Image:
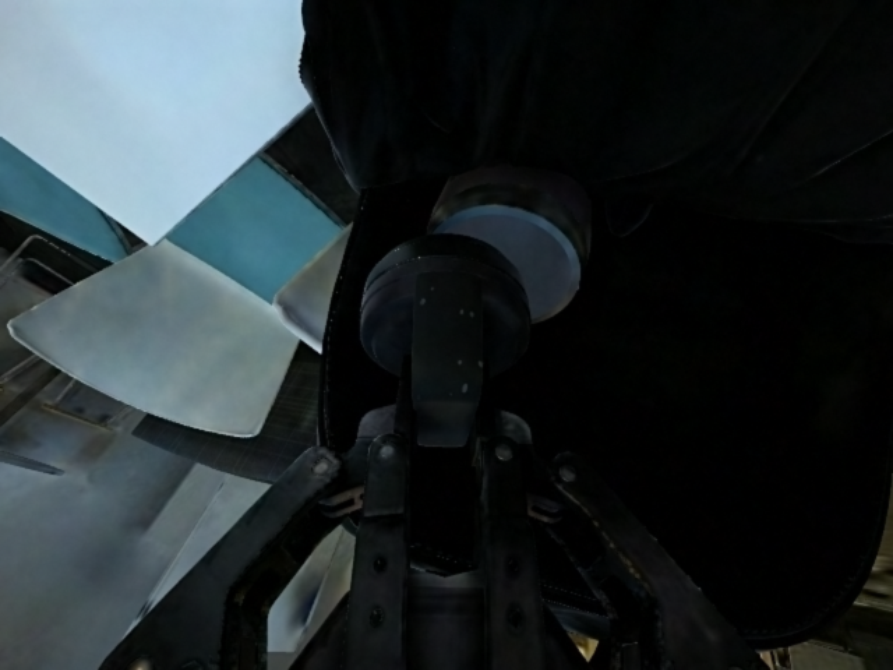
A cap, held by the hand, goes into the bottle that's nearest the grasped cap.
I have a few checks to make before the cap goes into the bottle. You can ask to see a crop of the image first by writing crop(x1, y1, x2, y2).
crop(200, 170, 560, 530)
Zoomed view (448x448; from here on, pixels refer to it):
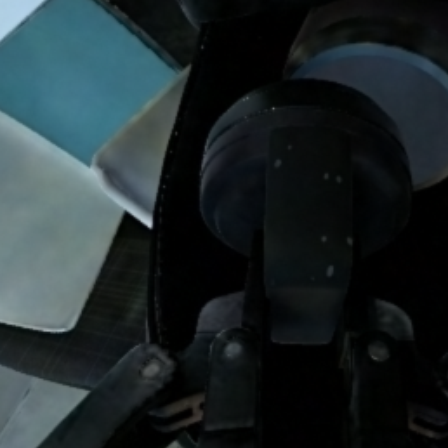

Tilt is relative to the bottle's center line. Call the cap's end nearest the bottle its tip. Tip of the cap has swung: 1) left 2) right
1

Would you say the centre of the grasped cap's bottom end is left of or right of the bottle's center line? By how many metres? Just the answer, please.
0.022 m left

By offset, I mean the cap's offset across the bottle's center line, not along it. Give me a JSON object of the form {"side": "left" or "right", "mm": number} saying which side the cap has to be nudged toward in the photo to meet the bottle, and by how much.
{"side": "right", "mm": 22}

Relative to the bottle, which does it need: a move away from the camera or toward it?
toward

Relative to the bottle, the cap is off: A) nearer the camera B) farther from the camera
B
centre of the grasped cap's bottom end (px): (306, 149)
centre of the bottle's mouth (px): (370, 132)
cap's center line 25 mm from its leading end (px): (305, 200)
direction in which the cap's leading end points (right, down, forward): [0.01, -0.82, 0.57]
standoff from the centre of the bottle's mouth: 0.012 m
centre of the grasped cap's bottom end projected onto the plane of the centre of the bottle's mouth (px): (314, 128)
